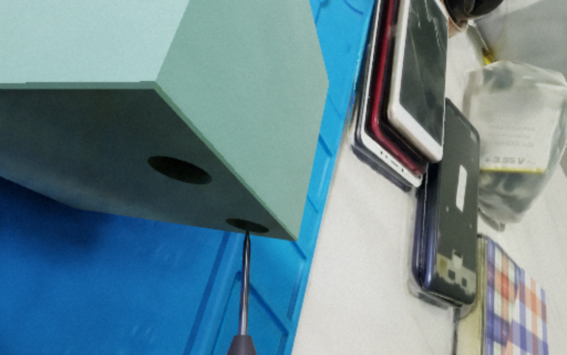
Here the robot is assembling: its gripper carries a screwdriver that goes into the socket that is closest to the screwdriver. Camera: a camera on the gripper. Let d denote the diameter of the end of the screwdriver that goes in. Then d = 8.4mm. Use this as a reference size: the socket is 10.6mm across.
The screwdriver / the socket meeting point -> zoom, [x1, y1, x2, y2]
[150, 185, 320, 355]
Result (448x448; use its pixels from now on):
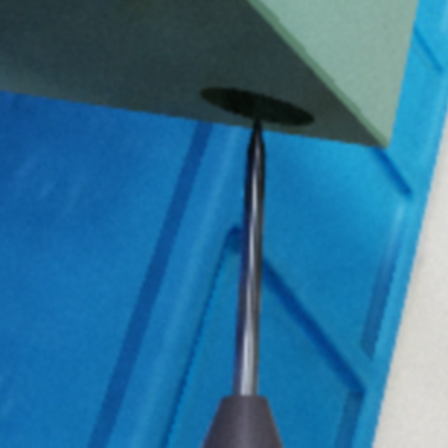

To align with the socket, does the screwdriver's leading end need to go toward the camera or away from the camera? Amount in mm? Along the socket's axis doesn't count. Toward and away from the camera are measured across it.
Toward, 1.7 mm

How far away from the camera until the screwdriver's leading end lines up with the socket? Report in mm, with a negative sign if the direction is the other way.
-1.7

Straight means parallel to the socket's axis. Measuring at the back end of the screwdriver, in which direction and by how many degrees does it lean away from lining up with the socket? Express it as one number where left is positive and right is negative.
-11°

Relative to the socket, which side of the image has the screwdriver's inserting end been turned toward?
Left

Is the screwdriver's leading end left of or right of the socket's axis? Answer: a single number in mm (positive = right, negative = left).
0.3

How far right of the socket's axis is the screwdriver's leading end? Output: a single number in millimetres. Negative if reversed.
0.3

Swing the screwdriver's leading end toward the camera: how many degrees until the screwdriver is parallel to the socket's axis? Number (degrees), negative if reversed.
16

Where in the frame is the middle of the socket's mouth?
(256, 107)

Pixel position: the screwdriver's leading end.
(257, 119)

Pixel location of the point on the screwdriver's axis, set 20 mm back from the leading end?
(247, 350)

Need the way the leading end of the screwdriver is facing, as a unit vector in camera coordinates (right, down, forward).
[-0.02, -0.81, 0.58]

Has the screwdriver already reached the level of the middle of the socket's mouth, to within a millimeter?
Yes

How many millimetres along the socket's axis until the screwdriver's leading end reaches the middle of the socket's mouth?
0.7 mm

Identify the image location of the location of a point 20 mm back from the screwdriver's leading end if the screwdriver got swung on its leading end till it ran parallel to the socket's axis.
(198, 352)

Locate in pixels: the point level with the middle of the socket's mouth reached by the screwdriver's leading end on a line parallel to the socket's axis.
(259, 112)
